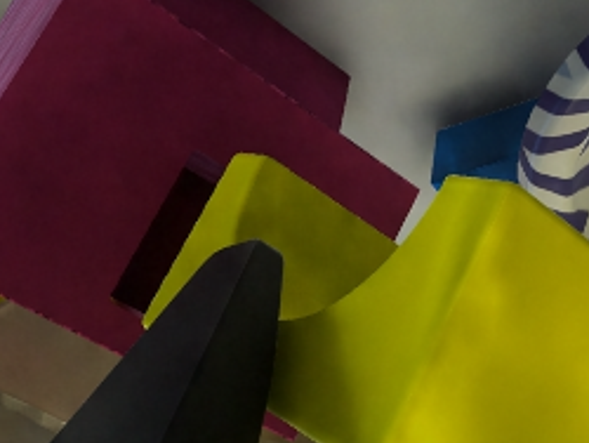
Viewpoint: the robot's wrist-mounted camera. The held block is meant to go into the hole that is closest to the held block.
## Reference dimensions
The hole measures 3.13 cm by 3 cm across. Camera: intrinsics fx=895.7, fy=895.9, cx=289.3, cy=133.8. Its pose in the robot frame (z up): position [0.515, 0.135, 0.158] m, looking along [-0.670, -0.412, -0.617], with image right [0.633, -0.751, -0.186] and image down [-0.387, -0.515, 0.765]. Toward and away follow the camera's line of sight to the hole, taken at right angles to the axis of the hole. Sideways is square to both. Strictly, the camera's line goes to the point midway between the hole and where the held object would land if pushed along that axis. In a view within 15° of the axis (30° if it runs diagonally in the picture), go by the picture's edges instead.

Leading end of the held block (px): [264, 281]
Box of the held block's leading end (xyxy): [135, 149, 376, 408]
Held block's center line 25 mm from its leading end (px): [354, 315]
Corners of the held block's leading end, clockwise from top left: [234, 149], [376, 245], [293, 408], [135, 323]
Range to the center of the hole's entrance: 16.3 cm
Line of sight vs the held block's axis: 28.7°
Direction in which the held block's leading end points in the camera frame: [-0.47, -0.03, 0.88]
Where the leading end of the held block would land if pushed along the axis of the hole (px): [197, 254]
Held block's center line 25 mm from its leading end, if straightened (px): [352, 316]

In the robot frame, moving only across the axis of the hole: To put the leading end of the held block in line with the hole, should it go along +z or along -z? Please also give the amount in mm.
0.7 mm -z

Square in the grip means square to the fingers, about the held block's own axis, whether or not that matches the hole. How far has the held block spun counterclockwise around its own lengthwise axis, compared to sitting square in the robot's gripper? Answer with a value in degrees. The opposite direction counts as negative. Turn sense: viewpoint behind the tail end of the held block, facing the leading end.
-0.5

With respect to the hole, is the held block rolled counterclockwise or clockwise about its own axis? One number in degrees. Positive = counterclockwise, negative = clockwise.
-0.7

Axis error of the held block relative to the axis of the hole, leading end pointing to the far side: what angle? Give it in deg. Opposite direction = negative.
-0.5

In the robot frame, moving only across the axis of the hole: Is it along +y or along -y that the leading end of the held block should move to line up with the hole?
-y

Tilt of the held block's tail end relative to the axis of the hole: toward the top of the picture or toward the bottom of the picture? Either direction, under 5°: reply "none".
none

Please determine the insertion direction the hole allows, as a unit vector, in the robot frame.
[-0.88, 0.00, -0.48]

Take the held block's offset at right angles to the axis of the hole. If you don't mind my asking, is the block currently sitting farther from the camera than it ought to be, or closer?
closer

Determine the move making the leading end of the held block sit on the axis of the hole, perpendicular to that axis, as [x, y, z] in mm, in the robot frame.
[0.4, -5.2, -0.7]

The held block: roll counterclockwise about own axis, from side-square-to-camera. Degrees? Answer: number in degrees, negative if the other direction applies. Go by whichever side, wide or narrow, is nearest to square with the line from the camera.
-9.0
